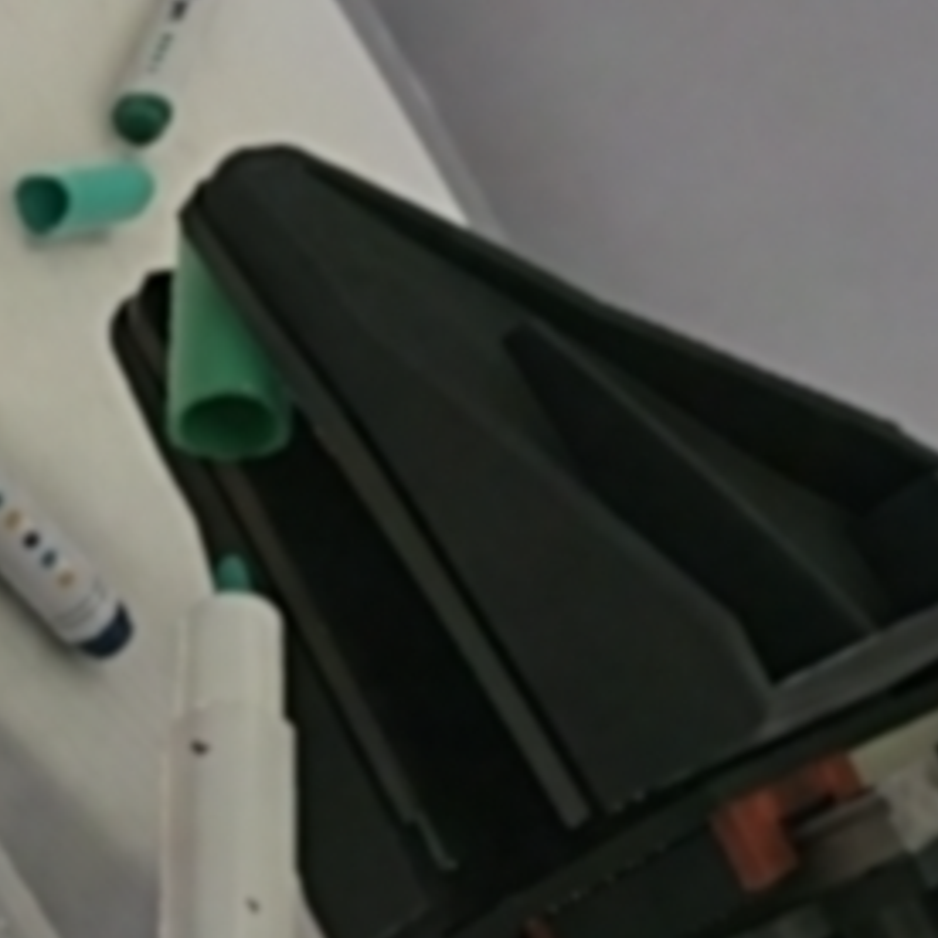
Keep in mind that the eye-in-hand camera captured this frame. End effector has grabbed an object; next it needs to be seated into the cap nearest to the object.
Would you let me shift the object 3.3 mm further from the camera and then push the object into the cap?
Not yet. That move goes the wrong way. Swing the object's tail end 5° nearer to the camera, pivoting on its leading end. Shift the object 3.3 mm nearer to the camera. Then push it straight in.
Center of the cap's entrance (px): (229, 425)
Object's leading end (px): (231, 558)
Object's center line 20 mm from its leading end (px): (229, 744)
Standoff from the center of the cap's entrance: 14.3 mm
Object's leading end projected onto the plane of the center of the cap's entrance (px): (232, 445)
